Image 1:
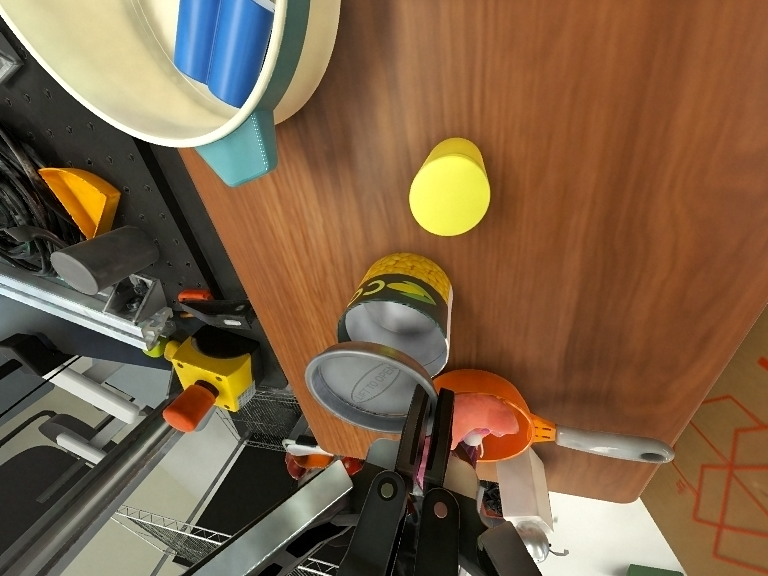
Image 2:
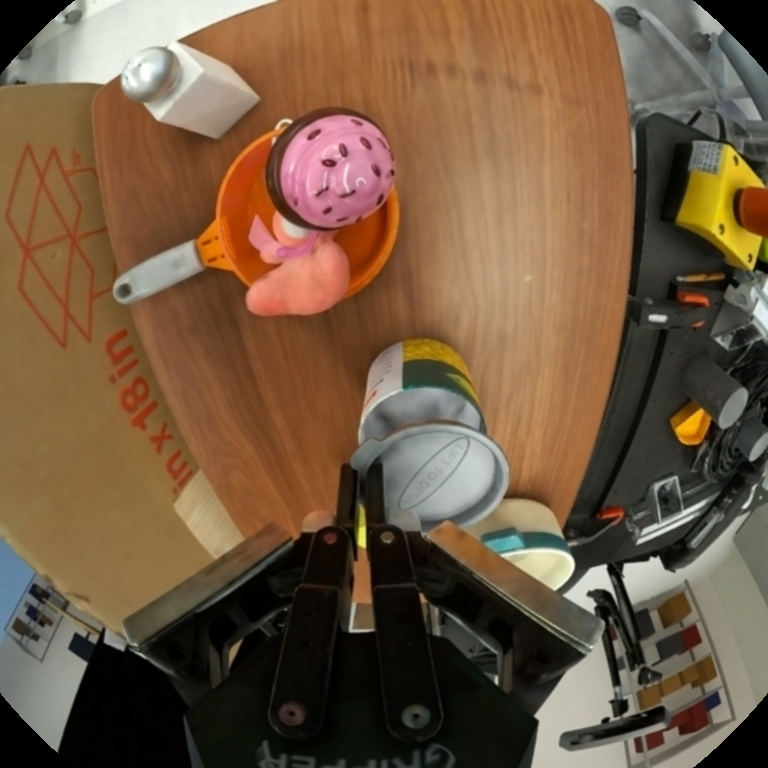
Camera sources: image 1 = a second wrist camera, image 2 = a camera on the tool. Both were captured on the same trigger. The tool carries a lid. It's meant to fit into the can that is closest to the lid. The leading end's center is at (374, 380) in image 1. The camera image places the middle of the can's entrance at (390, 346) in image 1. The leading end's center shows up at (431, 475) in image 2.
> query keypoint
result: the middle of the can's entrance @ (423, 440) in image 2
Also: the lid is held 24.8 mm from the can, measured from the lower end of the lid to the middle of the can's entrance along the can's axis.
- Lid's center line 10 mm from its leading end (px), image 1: (369, 399)
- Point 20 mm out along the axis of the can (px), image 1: (381, 373)
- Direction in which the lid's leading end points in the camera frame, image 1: [0.23, -0.62, 0.75]
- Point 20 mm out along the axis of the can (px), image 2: (425, 468)
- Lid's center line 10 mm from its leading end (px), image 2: (433, 490)
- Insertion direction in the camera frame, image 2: [0.05, -0.51, 0.86]
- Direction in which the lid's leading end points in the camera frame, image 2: [0.04, -0.42, 0.91]
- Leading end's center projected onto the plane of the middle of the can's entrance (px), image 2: (428, 439)
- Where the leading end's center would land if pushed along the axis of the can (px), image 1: (385, 346)
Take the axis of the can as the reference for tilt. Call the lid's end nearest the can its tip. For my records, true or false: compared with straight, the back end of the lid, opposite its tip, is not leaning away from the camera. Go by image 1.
False
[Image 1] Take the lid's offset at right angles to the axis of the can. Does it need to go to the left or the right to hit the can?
right
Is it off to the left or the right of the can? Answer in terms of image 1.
left
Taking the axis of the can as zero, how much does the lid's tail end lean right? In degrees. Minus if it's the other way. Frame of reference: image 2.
1
